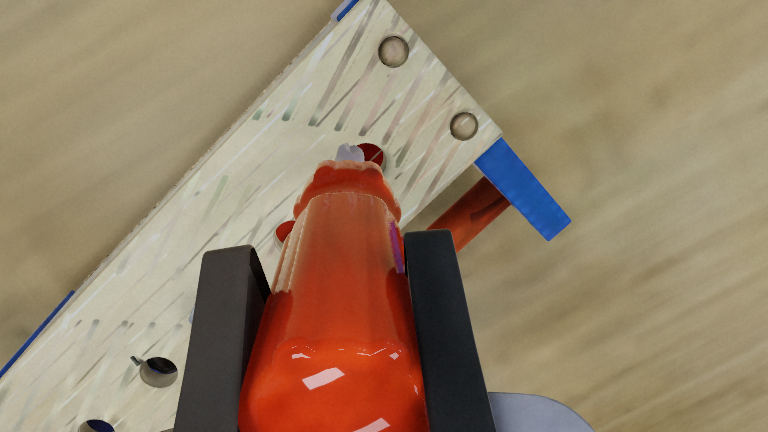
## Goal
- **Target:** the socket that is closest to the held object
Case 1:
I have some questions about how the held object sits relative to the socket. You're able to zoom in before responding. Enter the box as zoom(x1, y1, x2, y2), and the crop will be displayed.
zoom(280, 70, 430, 220)
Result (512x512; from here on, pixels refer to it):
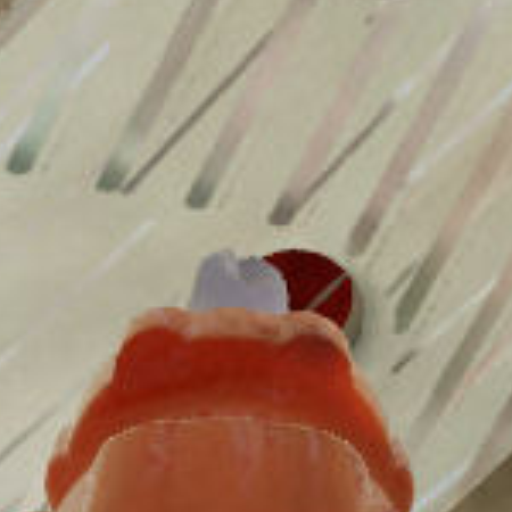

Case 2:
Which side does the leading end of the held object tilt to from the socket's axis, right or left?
right

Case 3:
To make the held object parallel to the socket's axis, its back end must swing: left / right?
right

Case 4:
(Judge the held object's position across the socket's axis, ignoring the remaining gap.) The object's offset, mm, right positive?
-7 mm

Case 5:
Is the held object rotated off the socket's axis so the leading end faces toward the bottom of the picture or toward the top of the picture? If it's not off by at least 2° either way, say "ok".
ok

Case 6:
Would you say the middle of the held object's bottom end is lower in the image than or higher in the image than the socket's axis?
higher

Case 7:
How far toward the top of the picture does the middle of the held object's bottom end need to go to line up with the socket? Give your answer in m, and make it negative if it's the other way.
-0.008
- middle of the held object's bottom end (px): (235, 271)
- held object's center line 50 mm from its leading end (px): (233, 435)
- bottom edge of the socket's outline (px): (294, 381)
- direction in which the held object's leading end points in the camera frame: [-0.06, -0.36, 0.93]
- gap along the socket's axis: 0.012 m
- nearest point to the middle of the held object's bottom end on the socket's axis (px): (304, 346)
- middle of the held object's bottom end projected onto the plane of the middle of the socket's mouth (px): (229, 245)
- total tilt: 3°
